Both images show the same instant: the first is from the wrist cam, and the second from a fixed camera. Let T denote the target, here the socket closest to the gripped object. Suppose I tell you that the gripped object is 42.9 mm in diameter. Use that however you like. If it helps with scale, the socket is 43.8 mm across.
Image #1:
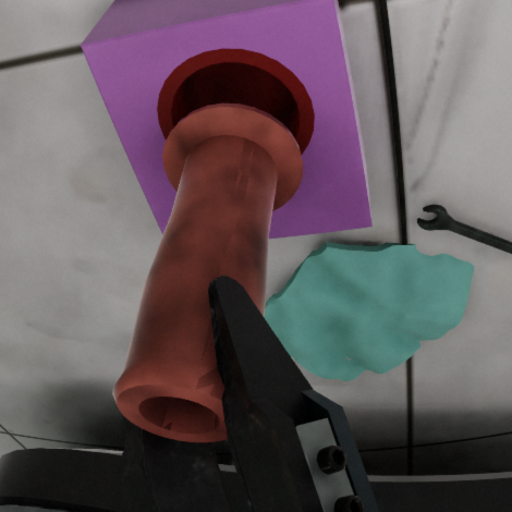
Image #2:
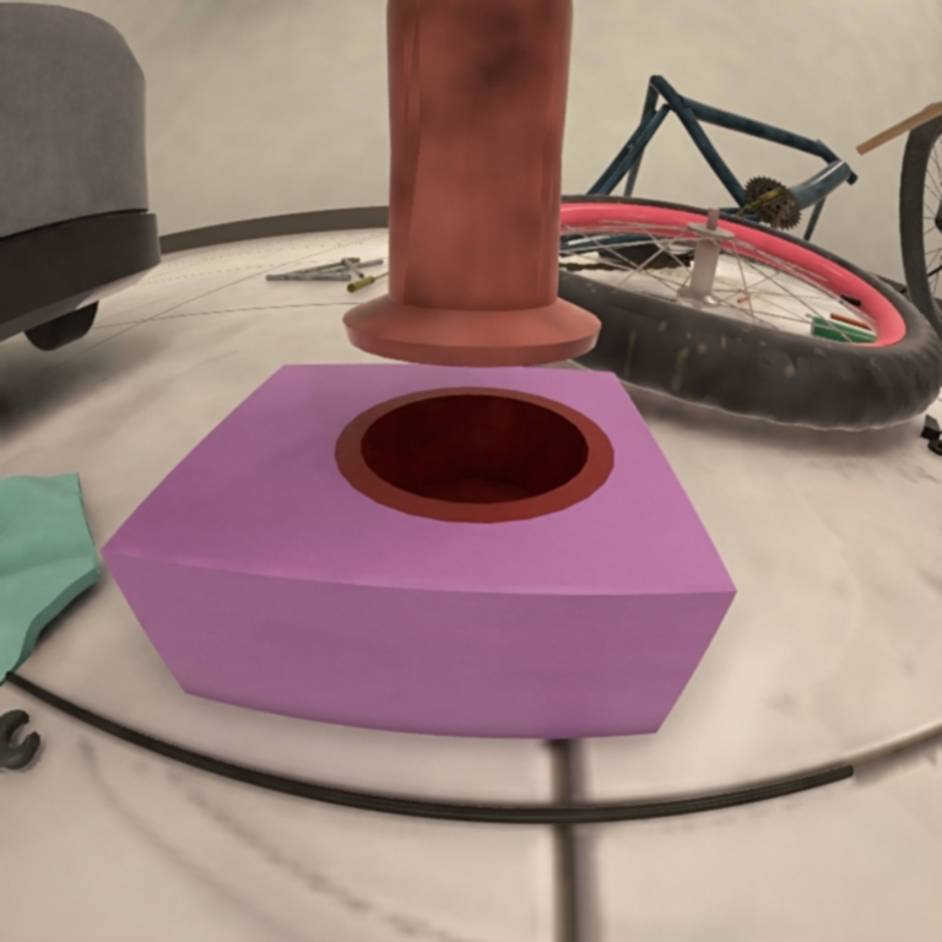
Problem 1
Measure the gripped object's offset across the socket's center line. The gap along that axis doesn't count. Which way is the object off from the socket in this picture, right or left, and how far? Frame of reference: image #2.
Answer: Left, 1.0 mm

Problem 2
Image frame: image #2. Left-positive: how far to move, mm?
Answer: -1.0 mm

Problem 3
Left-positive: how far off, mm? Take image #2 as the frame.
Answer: 1.0 mm

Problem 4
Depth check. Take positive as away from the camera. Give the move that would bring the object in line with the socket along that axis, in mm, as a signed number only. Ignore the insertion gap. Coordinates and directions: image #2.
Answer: +1.9

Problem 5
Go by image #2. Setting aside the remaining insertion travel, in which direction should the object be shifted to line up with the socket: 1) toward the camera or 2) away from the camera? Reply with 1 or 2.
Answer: 2
